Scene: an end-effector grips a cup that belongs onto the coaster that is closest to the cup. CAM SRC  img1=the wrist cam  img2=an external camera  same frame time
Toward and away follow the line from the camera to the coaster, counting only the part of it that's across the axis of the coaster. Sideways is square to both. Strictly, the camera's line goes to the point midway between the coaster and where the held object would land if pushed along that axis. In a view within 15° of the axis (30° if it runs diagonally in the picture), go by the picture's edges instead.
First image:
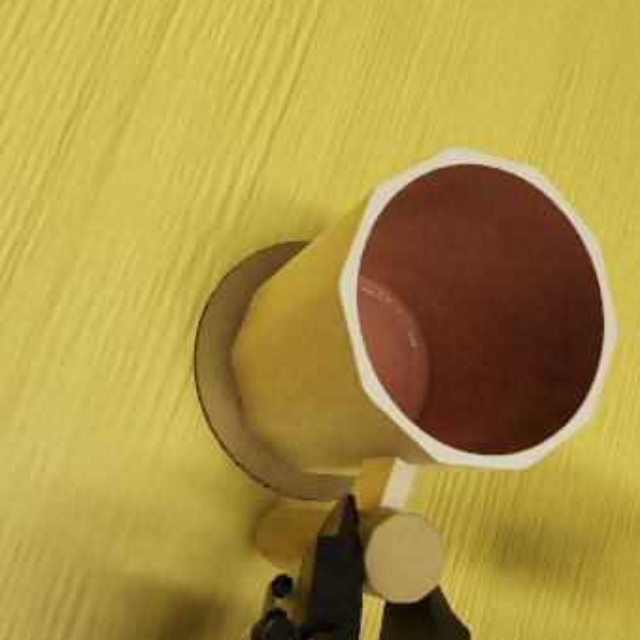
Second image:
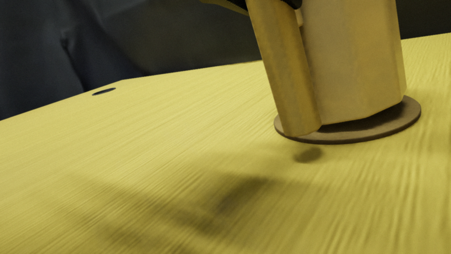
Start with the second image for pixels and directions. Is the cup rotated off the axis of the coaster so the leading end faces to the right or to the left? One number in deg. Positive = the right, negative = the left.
5
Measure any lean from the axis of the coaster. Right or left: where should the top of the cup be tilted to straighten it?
right
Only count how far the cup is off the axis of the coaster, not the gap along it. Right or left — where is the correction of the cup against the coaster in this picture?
Left
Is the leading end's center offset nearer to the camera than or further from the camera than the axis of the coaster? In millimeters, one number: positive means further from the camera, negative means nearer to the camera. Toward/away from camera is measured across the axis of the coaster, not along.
-0.5
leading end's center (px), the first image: x=338, y=369
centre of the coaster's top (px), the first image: x=323, y=370
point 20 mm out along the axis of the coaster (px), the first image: x=348, y=361
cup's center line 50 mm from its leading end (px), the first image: x=397, y=346
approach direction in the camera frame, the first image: [-0.49, 0.04, 0.87]
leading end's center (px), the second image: x=342, y=100
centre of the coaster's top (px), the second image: x=340, y=111
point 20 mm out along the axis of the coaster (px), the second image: x=337, y=85
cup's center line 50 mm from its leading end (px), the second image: x=327, y=33
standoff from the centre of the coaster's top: 8.1 mm
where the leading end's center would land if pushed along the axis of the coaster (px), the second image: x=343, y=111
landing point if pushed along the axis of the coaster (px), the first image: x=328, y=372
